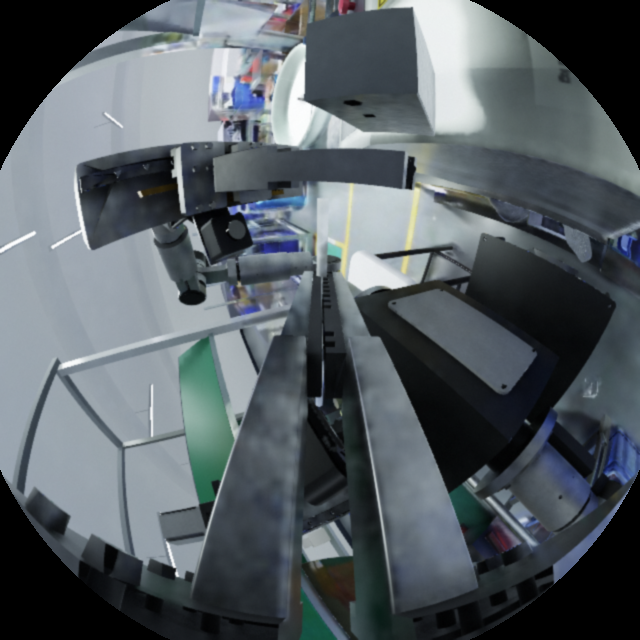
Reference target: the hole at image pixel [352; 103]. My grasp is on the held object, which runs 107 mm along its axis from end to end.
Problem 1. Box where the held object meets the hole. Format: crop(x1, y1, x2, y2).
crop(210, 60, 440, 290)
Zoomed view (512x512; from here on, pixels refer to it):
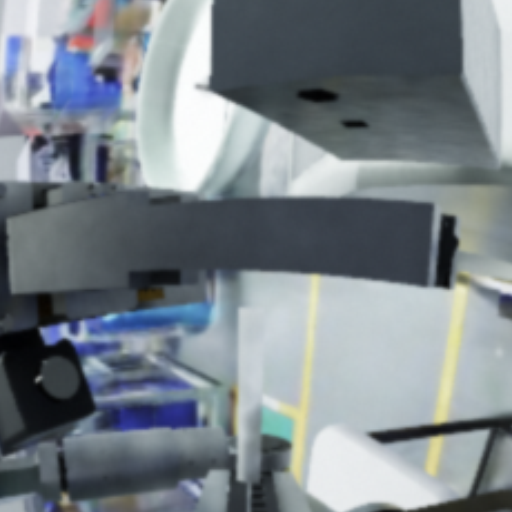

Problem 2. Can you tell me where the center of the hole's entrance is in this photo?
(317, 95)

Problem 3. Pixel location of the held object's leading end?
(251, 308)

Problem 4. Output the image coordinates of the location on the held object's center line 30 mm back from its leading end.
(248, 486)

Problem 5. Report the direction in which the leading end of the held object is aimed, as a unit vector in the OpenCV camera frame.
[0.01, -0.83, -0.56]

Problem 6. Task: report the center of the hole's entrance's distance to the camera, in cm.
9.0 cm

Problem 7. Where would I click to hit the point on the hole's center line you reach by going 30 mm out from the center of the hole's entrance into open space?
(312, 279)

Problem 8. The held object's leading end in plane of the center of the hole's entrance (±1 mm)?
no

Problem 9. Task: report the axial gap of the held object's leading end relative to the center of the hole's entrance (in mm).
34.8 mm

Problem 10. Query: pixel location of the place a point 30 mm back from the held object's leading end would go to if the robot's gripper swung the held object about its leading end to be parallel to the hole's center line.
(247, 489)

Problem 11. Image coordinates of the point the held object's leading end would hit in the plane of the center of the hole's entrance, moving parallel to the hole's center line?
(256, 91)
